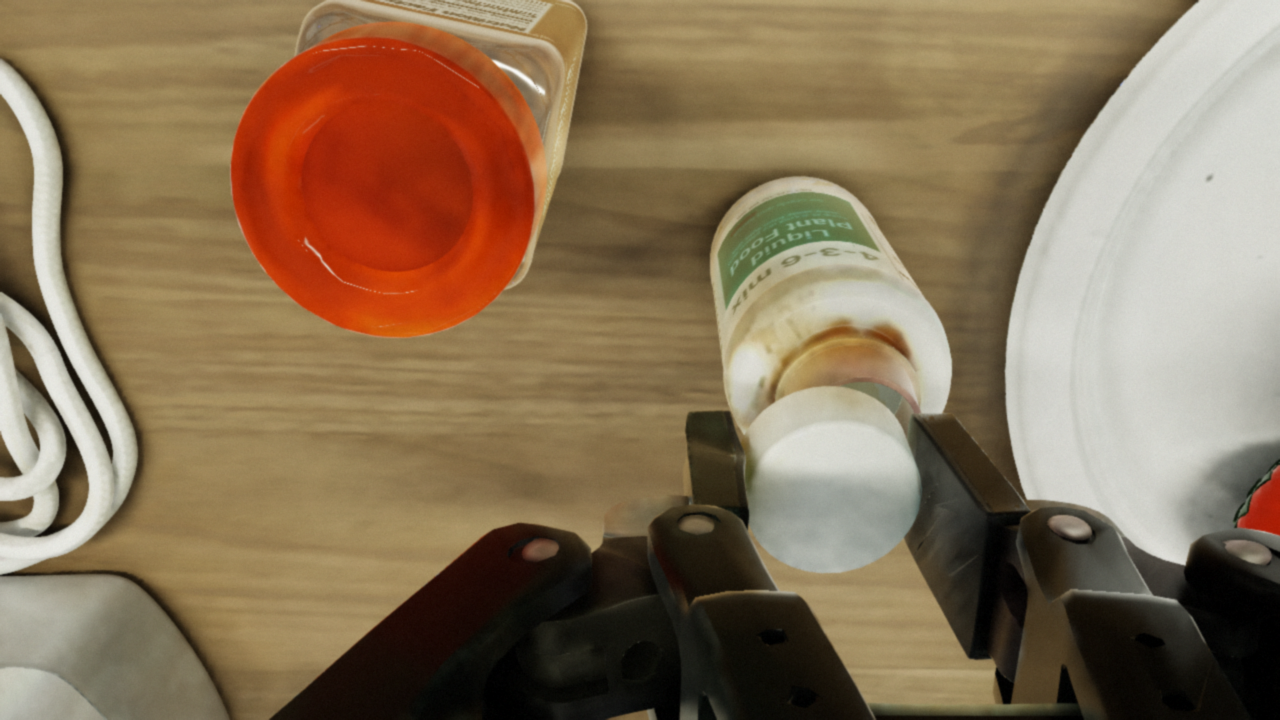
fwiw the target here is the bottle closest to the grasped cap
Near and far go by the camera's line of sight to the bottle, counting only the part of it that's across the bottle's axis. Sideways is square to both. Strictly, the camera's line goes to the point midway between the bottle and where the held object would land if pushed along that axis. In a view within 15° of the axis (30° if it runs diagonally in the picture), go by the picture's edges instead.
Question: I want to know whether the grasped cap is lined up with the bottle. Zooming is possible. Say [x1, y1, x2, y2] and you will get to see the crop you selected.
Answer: [550, 280, 930, 660]
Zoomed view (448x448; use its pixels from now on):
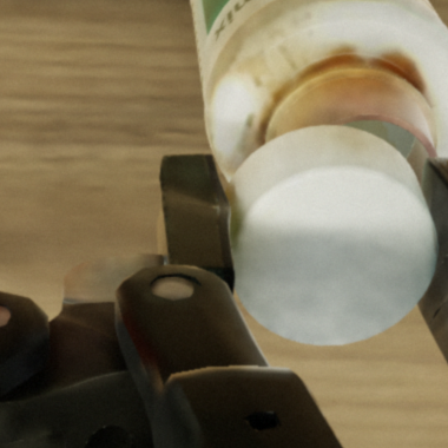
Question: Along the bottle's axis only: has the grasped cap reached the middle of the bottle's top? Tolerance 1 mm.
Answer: no
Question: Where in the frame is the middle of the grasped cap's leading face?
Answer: (320, 214)
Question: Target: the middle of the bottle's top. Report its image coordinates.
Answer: (364, 182)
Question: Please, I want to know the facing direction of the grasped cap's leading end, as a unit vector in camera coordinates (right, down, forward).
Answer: [-0.01, -0.42, 0.91]
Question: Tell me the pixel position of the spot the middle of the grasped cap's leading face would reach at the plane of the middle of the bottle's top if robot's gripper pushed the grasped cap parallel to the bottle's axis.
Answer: (306, 168)
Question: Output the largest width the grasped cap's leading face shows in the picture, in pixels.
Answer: 204 px
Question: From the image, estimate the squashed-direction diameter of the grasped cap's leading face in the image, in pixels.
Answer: 173 px
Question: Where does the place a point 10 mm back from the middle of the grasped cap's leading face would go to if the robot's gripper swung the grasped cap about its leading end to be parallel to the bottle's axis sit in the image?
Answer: (331, 253)
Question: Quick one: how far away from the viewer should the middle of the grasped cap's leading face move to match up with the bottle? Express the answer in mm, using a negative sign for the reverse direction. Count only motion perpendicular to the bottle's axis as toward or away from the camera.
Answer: +5.0
